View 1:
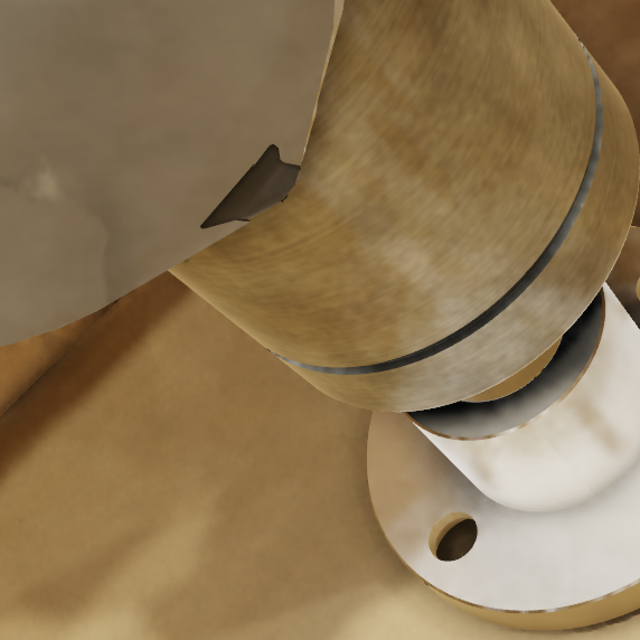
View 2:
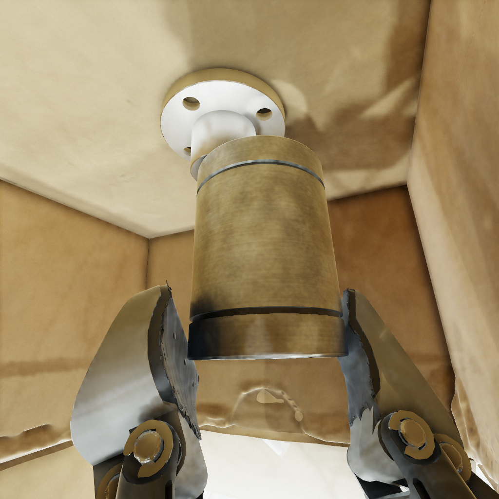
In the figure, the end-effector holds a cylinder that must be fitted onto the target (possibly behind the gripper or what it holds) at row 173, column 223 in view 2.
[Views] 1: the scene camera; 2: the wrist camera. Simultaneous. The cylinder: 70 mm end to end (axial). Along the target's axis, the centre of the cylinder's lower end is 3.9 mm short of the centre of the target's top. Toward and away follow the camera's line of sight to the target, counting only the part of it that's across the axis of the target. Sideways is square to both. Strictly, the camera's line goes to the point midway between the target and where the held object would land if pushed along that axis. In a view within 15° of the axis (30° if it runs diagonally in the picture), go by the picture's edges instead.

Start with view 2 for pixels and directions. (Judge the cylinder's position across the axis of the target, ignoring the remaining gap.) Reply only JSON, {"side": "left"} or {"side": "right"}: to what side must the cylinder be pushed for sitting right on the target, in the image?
{"side": "left"}
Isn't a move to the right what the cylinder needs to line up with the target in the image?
No
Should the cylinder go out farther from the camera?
Yes
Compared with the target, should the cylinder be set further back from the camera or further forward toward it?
Further back
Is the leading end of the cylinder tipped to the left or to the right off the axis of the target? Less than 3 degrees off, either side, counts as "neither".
neither
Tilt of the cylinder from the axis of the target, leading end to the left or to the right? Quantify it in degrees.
0 degrees
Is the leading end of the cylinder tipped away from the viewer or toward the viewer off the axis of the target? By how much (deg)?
away, 4 degrees
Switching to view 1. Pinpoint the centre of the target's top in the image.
(492, 331)
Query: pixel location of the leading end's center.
(448, 222)
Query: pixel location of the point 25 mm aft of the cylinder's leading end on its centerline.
(337, 109)
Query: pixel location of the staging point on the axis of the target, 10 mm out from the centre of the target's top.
(456, 289)
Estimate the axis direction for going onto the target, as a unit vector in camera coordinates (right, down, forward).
[0.42, 0.45, 0.79]
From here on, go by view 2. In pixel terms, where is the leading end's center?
(259, 179)
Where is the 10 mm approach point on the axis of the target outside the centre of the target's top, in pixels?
(223, 194)
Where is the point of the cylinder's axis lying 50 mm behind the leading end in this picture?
(264, 297)
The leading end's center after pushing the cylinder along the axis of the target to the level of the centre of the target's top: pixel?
(259, 171)
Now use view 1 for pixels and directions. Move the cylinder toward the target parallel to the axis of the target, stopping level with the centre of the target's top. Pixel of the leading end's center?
(461, 239)
